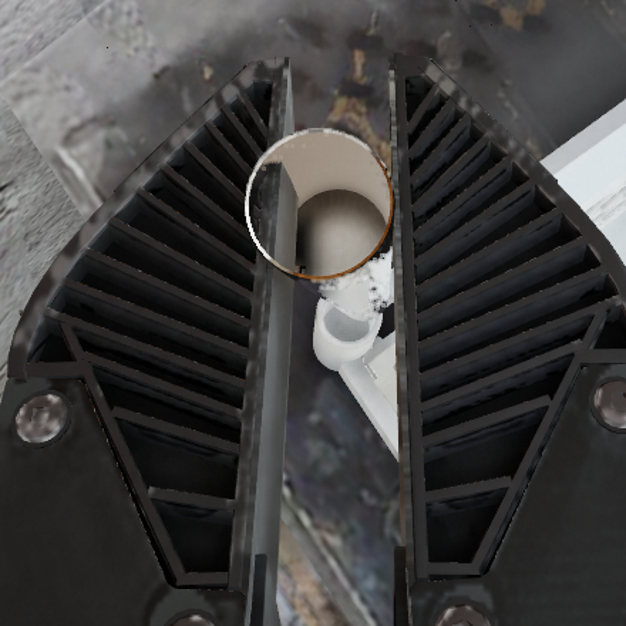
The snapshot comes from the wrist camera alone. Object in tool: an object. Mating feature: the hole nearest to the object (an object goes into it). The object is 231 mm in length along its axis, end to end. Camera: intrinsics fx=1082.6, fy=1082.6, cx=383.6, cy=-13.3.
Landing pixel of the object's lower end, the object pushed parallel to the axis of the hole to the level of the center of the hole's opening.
[363, 296]
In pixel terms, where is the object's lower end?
[363, 294]
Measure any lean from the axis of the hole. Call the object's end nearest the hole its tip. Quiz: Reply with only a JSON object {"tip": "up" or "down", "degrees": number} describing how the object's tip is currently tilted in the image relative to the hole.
{"tip": "up", "degrees": 8}
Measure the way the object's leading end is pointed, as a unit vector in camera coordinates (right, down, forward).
[0.00, 0.31, 0.95]
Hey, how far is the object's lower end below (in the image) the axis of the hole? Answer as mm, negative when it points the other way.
-5.5
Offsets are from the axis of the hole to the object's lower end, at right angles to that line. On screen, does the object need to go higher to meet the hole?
No
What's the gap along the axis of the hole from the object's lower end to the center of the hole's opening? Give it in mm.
Can't tell exactly from nearly end-on: about 0 to 28 mm. A look from the side would settle it.
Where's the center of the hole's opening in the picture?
[349, 314]
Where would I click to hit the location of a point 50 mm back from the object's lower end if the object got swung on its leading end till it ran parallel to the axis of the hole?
[374, 257]
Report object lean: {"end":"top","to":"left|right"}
{"end":"top","to":"left"}
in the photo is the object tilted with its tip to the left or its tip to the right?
right
